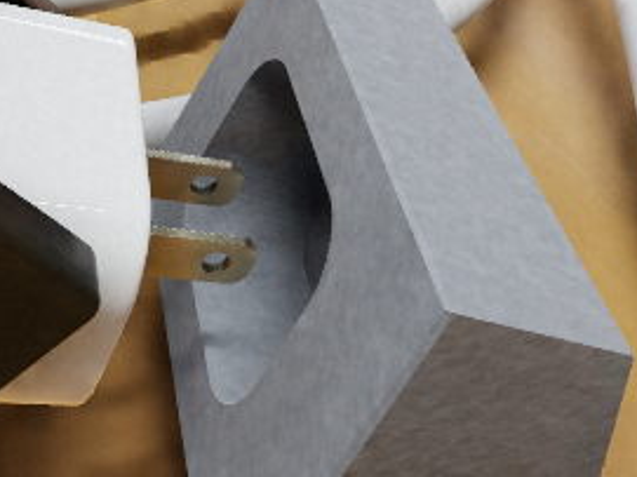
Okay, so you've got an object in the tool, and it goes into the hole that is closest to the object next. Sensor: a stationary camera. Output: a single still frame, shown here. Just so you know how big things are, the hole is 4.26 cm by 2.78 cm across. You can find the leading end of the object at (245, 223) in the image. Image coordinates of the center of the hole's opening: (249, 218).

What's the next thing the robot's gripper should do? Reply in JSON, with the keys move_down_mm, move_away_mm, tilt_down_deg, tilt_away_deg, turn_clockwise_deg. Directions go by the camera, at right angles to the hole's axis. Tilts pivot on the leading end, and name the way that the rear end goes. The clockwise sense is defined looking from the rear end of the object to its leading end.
{"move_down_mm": -0.7, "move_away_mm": 0.1, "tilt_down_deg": -7, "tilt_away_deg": -4, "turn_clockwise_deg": -6}
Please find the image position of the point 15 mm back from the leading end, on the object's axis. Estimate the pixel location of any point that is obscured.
(115, 206)
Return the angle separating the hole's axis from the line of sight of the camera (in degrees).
67
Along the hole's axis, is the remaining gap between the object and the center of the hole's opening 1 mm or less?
Yes
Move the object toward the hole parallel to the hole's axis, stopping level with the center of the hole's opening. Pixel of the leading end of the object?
(248, 224)
